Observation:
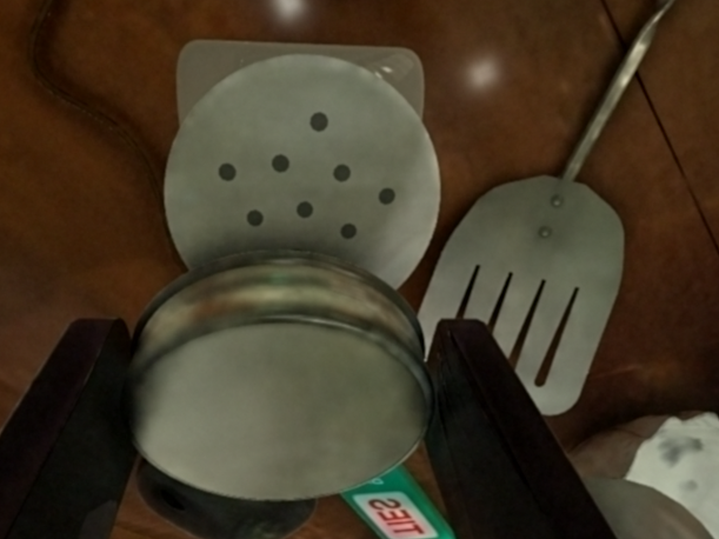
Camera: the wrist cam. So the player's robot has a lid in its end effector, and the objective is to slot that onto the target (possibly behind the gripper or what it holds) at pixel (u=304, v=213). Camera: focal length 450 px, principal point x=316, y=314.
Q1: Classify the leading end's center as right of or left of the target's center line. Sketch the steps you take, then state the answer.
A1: Leading end at x=281, y=368, target at x=304, y=213
Gap along the axis ≈ 5.4 mm
Pushed straight on, it lands at x=282, y=349
Its miss has a component of 25.2 px left
Scale that way ≈ 6.51 px/mm
Offset = 25.2 / 6.51 = 3.9 mm
Final answer: left
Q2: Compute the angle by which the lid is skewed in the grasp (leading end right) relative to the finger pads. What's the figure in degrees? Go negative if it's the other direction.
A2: 0
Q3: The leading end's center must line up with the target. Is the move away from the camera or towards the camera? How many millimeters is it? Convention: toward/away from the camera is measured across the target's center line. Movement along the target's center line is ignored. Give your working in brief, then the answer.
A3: Leading end at x=281, y=368, target at x=304, y=213
Gap along the axis ≈ 5.4 mm
Pushed straight on, it lands at x=282, y=349
Its miss has a component of 134.0 px away from the camera
Scale that way ≈ 5.81 px/mm
Offset = 134.0 / 5.81 = 23.1 mm
Final answer: towards, 23.1 mm
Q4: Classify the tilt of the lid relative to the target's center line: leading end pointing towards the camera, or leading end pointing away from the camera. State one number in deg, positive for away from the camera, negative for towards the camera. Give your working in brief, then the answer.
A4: If it were straight, the lid would be seen about 37° from end-on
It's seen about 48° from end-on
Its tail end leans 48 - 37 = 11° away from the camera, so its leading end points towards the camera
Final answer: -11
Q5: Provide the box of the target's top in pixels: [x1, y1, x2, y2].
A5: [162, 54, 442, 330]
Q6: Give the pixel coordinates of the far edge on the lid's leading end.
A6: x=285, y=447
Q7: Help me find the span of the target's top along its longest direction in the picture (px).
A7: 280 px
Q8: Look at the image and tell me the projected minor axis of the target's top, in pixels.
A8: 270 px
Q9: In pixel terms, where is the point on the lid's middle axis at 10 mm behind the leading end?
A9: x=281, y=422
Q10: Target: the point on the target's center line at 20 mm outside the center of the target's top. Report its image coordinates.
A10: x=311, y=274
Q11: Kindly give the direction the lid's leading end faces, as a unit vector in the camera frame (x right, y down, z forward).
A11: [-0.05, -0.66, 0.75]
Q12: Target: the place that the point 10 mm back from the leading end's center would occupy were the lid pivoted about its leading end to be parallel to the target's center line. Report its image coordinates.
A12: x=280, y=413
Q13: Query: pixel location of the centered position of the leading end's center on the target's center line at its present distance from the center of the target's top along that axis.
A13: x=306, y=226
